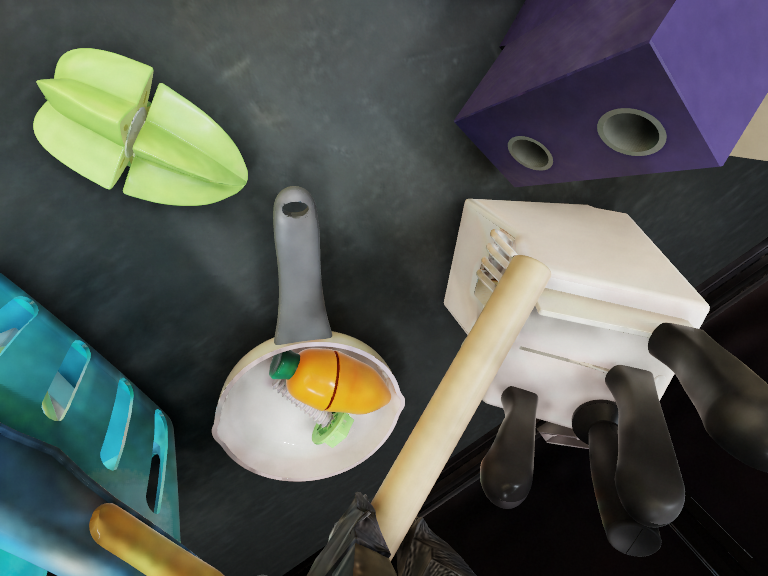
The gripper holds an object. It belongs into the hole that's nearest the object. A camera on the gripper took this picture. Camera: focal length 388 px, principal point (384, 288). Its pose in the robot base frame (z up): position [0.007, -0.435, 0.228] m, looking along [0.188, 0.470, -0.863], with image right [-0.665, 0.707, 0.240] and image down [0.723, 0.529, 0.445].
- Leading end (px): (533, 264)
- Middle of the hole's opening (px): (630, 133)
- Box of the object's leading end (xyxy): [514, 253, 553, 274]
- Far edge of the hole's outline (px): (619, 148)
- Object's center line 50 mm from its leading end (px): (464, 386)
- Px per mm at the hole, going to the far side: 2.1
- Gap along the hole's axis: 57 mm
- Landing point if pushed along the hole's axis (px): (613, 139)
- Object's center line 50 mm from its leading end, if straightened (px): (457, 381)

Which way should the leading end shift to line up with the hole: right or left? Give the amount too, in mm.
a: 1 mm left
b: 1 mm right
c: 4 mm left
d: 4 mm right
d

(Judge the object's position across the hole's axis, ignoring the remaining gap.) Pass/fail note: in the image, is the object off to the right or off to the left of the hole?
Off to the left

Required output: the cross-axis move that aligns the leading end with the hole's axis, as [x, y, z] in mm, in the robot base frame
[-2.1, -1.7, 6.5]

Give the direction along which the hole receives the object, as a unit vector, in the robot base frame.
[-0.95, 0.00, -0.30]

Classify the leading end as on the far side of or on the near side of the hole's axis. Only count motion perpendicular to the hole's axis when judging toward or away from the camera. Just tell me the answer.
Far side

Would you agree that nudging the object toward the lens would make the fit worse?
No

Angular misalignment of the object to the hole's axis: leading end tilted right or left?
Left

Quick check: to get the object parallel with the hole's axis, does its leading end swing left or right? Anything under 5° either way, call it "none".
none

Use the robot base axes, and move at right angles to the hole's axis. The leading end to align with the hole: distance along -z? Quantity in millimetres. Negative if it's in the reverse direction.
-6
